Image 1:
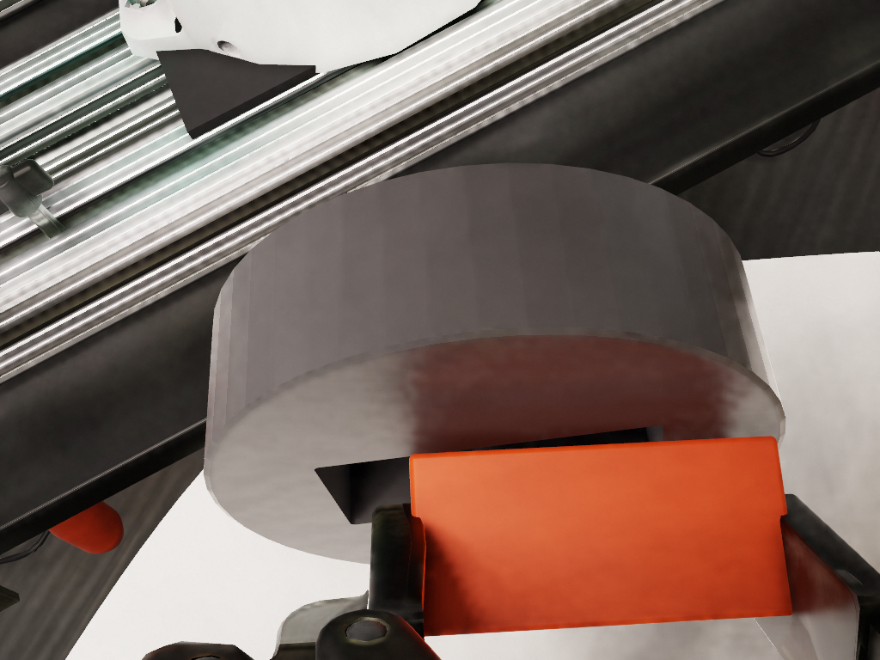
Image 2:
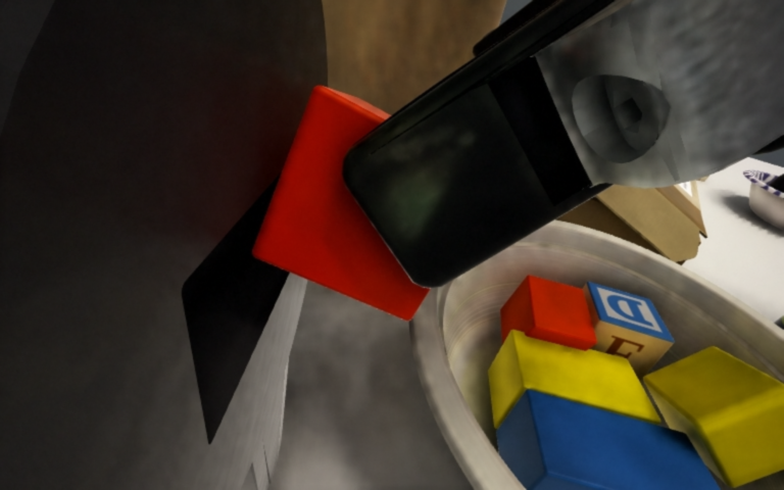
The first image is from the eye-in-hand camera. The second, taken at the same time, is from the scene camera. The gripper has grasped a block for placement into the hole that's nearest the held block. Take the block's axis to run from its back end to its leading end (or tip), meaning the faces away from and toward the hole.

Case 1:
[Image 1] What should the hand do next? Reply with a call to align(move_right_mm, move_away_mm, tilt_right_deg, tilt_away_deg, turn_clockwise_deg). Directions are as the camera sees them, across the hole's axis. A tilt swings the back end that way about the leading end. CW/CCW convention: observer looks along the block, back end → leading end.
align(-15.9, 15.9, 3, -16, -9)
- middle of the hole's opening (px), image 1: [494, 479]
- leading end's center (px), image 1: [580, 456]
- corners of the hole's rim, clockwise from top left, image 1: [313, 468], [664, 424], [657, 489], [351, 525]
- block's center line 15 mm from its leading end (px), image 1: [589, 545]
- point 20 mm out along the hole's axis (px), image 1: [504, 583]
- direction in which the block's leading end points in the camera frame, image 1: [-0.05, -0.96, 0.27]
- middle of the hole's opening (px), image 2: [276, 247]
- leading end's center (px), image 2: [318, 151]
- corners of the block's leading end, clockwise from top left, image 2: [314, 81], [355, 96], [320, 179], [248, 257]
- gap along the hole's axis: 4.1 mm
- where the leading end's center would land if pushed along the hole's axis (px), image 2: [299, 148]
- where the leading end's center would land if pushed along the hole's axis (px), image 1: [577, 434]
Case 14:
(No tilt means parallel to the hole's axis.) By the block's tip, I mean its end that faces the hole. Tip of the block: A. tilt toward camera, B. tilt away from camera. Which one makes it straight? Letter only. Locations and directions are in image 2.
B
